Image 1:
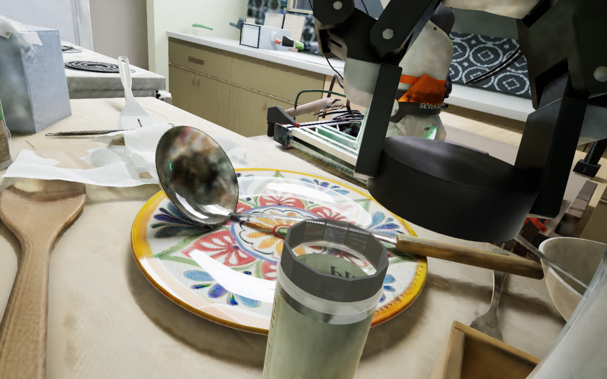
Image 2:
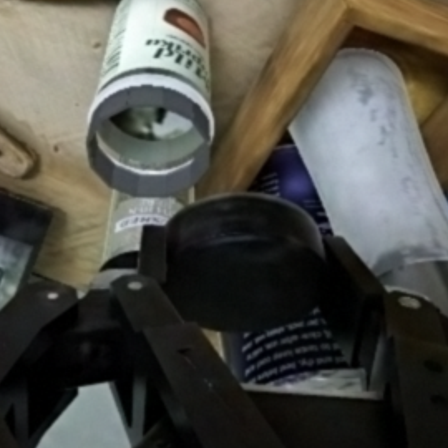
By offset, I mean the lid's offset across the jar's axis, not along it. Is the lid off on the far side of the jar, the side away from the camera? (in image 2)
Yes
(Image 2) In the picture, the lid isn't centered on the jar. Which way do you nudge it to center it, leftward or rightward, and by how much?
Leftward, 30.2 mm
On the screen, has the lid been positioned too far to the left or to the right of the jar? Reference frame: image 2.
It has been positioned too far to the right.
